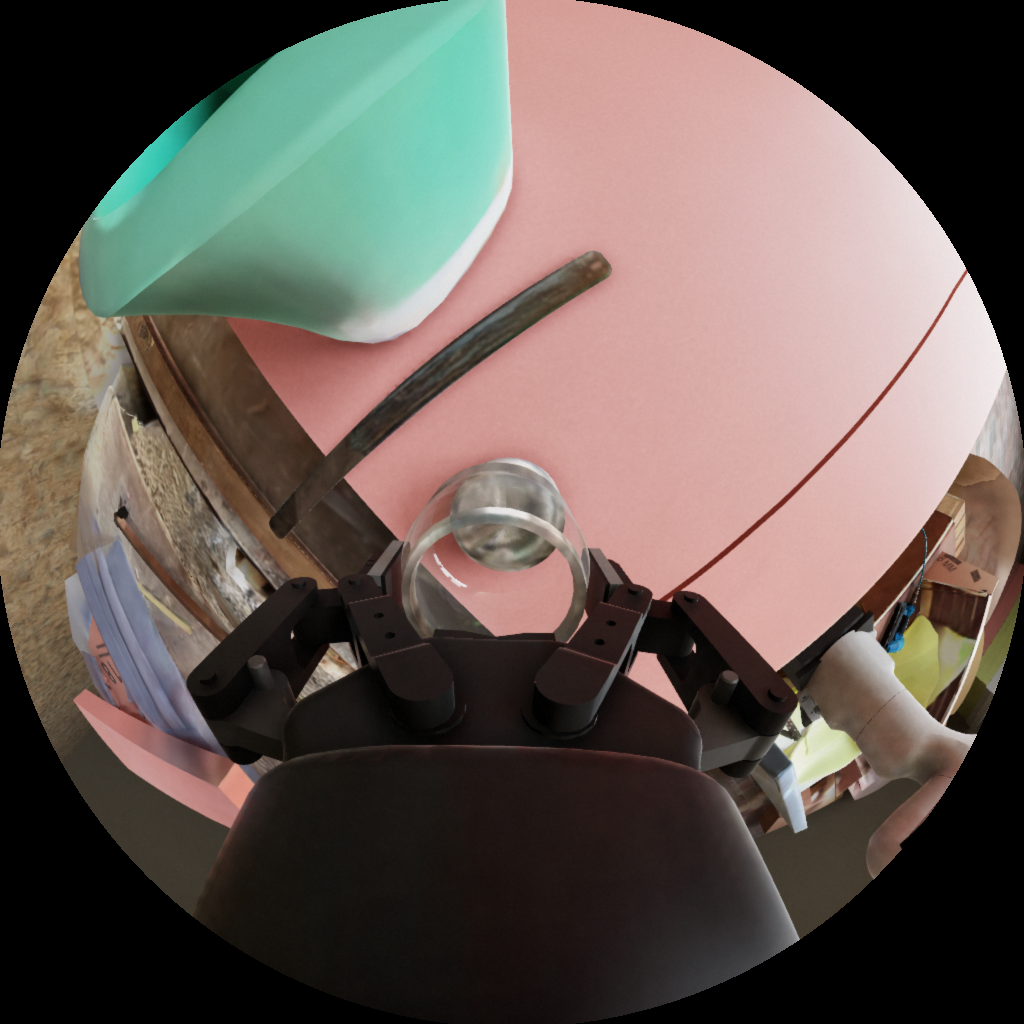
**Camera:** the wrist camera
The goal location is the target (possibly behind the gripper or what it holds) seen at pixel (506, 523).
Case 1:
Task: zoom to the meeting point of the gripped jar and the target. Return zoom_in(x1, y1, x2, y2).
zoom_in(430, 450, 620, 640)
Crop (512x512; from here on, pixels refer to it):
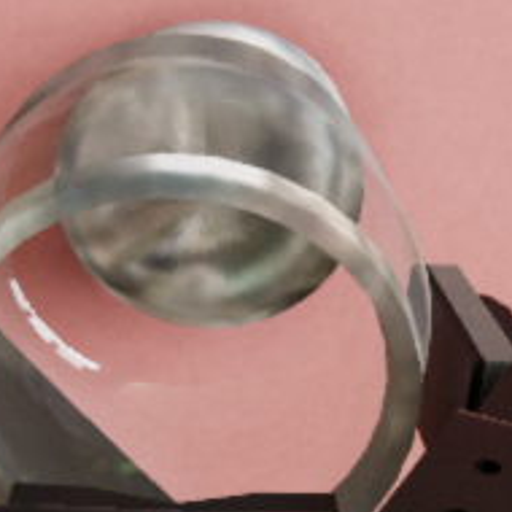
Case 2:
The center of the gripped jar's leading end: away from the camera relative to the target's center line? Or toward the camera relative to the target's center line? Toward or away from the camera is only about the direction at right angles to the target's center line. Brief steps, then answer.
Leading end at [181, 230], target at [204, 198]
Gap along the axis ≈ 29.5 mm
Pushed straight on, it lands at [193, 178]
Its miss has a component of 17.7 px toward the camera
Scale that way ≈ 4.31 px/mm
Offset = 17.7 / 4.31 = 4.1 mm
So: toward
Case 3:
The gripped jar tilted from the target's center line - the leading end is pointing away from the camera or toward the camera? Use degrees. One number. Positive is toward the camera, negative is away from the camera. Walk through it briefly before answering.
Leading end at [181, 230]
50 mm back along its center line: [173, 363]
If it were straight, that would be at [150, 366]
The difference has a component of 7.2 px toward the camera
At about 6.05 px/mm, that's 7.2 / 6.05 = 1.2 mm
Its rear end leans asin(1.2 / 50) = 1° that way, so its leading end points away from the camera
So: -1
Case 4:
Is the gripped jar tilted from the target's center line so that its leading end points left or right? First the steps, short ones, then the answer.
Leading end at [181, 230]
50 mm back along its center line: [173, 363]
If it were straight, that would be at [150, 366]
The difference has a component of 21.9 px right
At about 7.13 px/mm, that's 21.9 / 7.13 = 3.1 mm
Its rear end leans asin(3.1 / 50) = 4° that way, so its leading end points left
So: left
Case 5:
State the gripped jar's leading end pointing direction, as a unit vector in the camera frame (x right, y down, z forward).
[-0.01, -0.31, 0.95]
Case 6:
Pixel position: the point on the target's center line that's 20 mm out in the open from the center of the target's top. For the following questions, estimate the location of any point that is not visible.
[198, 233]
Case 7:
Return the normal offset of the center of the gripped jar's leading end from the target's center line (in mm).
5.3 mm
